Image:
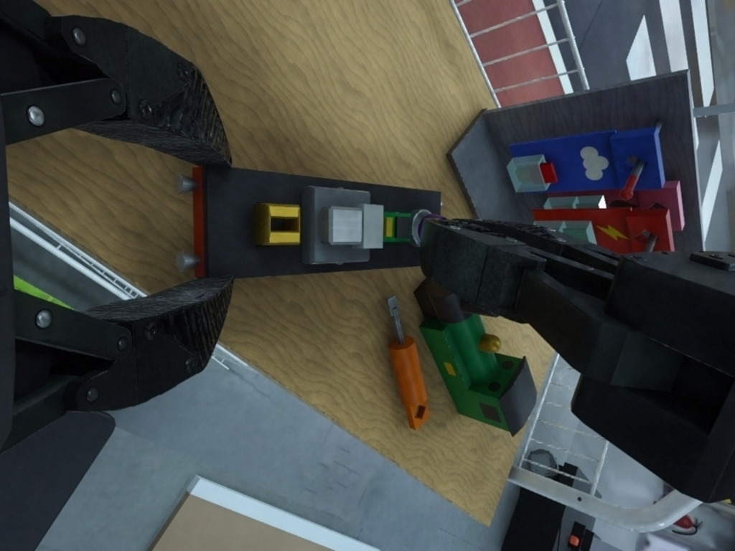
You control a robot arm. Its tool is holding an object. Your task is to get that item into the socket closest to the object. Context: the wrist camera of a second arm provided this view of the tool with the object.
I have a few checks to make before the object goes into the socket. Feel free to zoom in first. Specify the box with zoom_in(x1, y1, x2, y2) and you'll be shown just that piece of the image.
zoom_in(380, 170, 480, 270)
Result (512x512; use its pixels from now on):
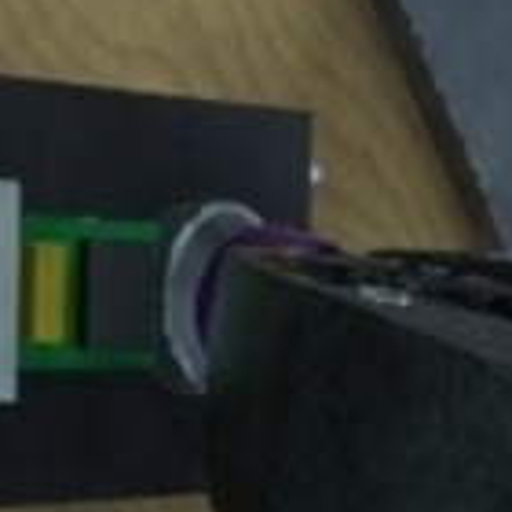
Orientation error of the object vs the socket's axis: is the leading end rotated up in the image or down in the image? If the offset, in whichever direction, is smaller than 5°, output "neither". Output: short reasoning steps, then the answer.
Leading end at (253, 299)
10 mm back along its center line: (304, 317)
If it were straight, that would be at (322, 299)
The difference has a component of 18.2 px down in the image
At about 8.78 px/mm, that's 18.2 / 8.78 = 2.1 mm
Its tail end leans asin(2.1 / 10) = 12° that way, so its leading end points up in the image
Final answer: Up
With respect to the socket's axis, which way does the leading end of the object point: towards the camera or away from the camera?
Away
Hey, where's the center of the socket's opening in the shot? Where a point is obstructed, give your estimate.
(226, 298)
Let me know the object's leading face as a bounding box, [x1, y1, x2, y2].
[190, 223, 314, 373]
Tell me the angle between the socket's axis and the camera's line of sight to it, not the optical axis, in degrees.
51°
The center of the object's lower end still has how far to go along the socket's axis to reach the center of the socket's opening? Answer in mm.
3.8 mm
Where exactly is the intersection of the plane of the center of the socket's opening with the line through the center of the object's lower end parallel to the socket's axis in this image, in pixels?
(227, 299)
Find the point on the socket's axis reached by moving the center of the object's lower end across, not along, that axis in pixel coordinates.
(251, 298)
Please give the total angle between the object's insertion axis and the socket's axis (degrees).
19°
